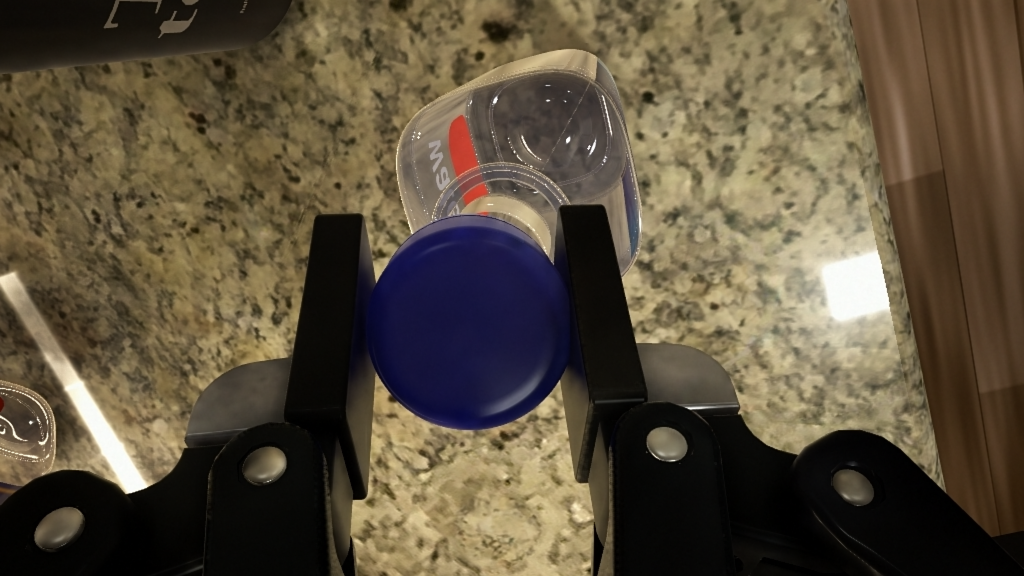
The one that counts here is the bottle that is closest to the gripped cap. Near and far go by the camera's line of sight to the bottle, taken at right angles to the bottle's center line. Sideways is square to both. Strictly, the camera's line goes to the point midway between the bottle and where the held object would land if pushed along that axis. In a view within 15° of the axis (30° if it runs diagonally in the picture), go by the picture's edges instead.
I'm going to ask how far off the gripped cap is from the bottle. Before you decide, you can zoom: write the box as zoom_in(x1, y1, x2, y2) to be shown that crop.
zoom_in(320, 120, 640, 440)
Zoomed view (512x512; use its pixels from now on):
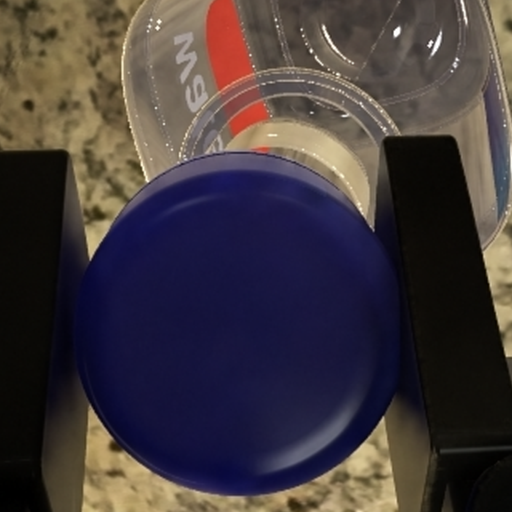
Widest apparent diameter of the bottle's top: 203 px
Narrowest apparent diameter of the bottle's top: 189 px
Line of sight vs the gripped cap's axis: 11 degrees
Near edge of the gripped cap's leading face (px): (295,160)
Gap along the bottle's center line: 20.8 mm
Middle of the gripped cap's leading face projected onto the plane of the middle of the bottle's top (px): (269,229)
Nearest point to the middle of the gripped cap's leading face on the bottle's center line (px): (246,295)
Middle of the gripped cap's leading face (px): (241,292)
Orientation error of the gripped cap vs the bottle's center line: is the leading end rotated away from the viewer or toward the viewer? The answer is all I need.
Away
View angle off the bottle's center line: 21 degrees
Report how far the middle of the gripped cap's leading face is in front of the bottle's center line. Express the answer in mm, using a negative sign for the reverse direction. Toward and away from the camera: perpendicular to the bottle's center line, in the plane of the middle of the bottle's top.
0.1
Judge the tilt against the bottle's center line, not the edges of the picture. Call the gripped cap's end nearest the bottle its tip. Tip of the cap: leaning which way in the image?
Left
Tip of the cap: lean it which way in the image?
Right
